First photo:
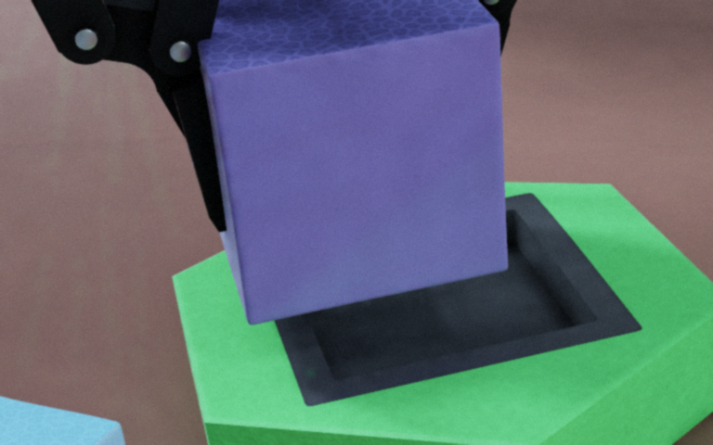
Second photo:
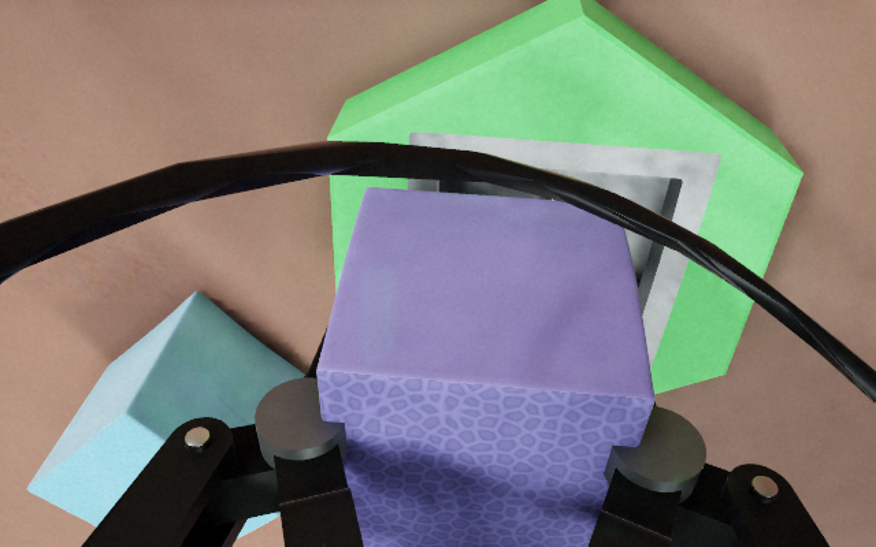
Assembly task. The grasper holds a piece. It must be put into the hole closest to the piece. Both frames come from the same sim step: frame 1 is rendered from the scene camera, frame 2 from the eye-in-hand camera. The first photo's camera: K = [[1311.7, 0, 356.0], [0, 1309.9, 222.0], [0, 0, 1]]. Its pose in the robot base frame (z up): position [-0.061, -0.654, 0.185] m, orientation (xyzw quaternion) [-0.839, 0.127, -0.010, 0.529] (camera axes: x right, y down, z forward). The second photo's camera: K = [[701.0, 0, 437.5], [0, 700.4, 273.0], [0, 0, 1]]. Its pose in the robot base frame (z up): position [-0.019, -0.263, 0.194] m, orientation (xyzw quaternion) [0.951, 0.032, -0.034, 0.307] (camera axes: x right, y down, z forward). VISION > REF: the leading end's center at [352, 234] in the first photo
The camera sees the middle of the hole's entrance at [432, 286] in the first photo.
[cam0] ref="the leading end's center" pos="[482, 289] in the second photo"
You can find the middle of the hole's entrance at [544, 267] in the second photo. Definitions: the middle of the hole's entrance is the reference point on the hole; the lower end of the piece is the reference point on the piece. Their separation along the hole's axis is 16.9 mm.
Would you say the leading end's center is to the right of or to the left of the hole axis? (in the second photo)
Left

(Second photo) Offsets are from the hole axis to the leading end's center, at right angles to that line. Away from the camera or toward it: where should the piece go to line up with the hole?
Away from it

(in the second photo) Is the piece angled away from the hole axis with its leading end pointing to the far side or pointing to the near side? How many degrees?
Near side, 4°

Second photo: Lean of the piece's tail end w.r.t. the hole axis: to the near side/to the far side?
Far side
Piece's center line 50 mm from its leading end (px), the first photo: [330, 41]
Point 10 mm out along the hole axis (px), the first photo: [429, 250]
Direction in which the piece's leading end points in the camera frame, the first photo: [0.10, 0.86, 0.50]
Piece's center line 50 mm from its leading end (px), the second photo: [474, 442]
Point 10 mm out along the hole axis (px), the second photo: [545, 288]
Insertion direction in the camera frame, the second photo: [0.08, -0.58, 0.81]
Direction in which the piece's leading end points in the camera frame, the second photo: [0.08, -0.63, 0.77]
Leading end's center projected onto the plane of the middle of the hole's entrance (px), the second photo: [483, 253]
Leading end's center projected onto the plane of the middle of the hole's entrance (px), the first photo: [360, 295]
